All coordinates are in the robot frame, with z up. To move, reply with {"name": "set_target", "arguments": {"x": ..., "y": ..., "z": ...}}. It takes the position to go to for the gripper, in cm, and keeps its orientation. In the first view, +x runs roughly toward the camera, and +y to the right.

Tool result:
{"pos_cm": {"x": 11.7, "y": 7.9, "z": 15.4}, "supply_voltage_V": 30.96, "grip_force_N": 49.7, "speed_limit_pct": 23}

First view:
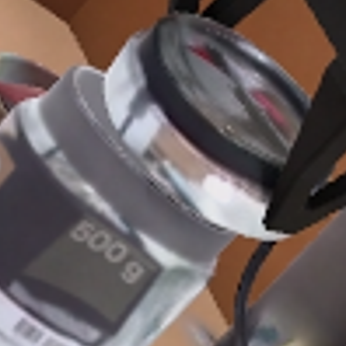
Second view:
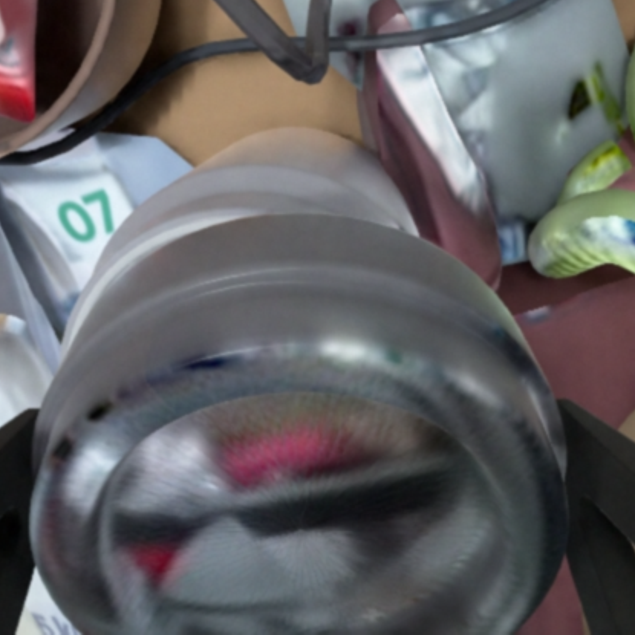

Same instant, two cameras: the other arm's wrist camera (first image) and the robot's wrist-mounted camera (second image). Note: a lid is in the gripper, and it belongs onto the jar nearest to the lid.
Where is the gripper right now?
{"x": 11.7, "y": 7.9, "z": 15.4}

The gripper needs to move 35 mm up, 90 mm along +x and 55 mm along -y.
{"name": "set_target", "arguments": {"x": 20.7, "y": 2.4, "z": 18.9}}
